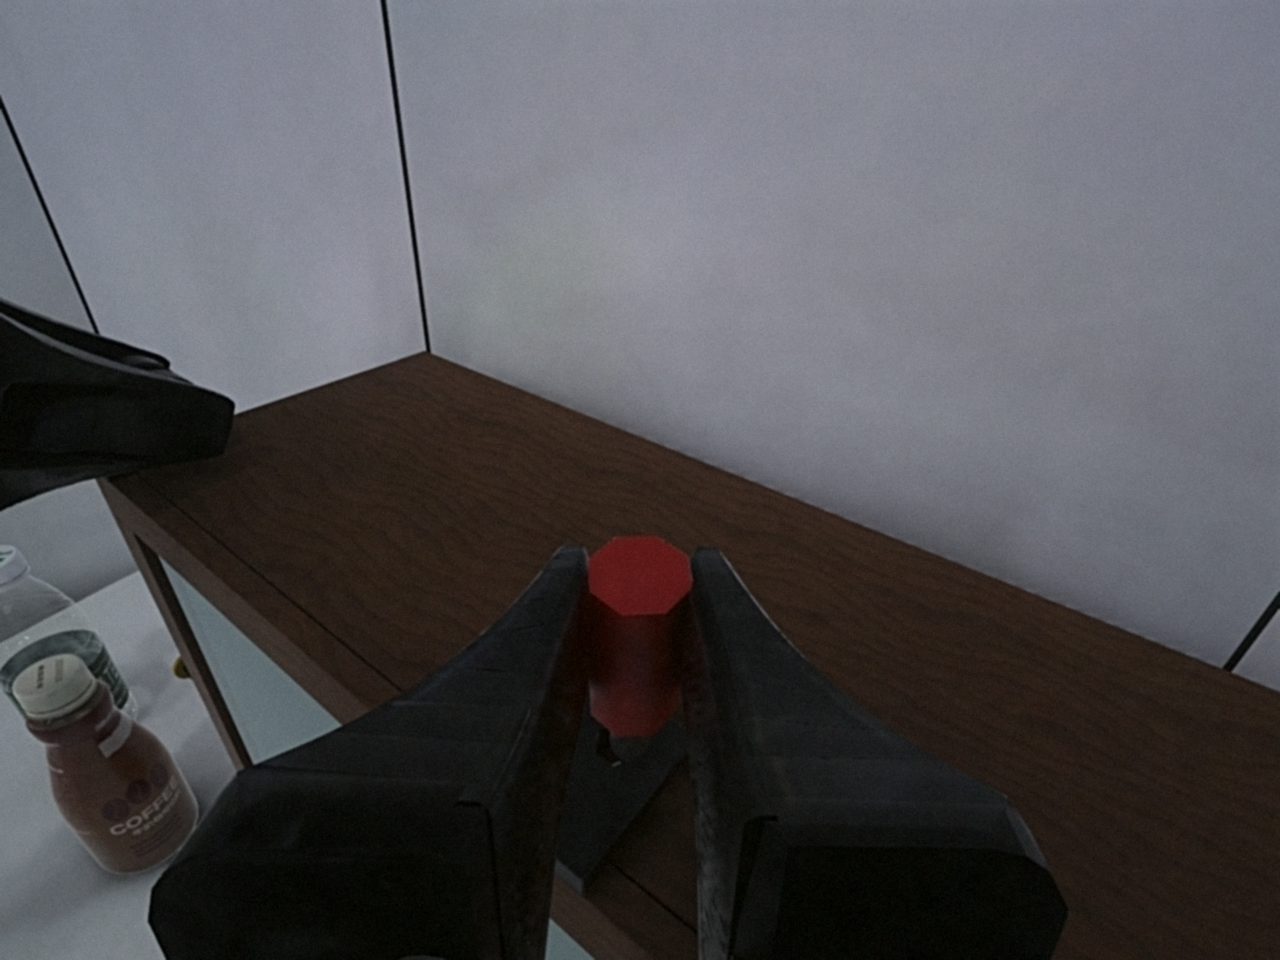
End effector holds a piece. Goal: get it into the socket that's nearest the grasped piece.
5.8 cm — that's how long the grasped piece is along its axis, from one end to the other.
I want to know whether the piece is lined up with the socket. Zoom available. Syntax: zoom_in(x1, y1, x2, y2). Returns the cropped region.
zoom_in(520, 580, 780, 840)
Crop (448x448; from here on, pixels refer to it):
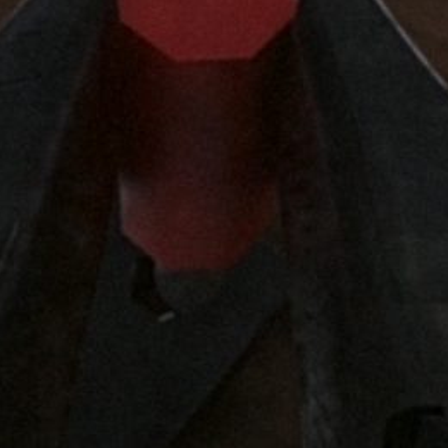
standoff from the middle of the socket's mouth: 4 mm
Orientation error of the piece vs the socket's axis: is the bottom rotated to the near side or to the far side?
far side
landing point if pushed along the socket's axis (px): [186, 315]
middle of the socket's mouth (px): [167, 282]
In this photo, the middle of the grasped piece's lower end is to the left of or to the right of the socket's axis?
right
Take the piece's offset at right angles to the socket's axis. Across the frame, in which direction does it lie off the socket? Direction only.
right
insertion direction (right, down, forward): [-0.04, 0.84, 0.54]
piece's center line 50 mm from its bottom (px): [203, 42]
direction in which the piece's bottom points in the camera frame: [-0.04, 0.75, 0.66]
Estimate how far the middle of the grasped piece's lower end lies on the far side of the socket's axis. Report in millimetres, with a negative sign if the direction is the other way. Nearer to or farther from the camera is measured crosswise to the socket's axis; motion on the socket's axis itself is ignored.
-5
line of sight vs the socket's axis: 35.5 degrees
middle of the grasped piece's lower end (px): [187, 297]
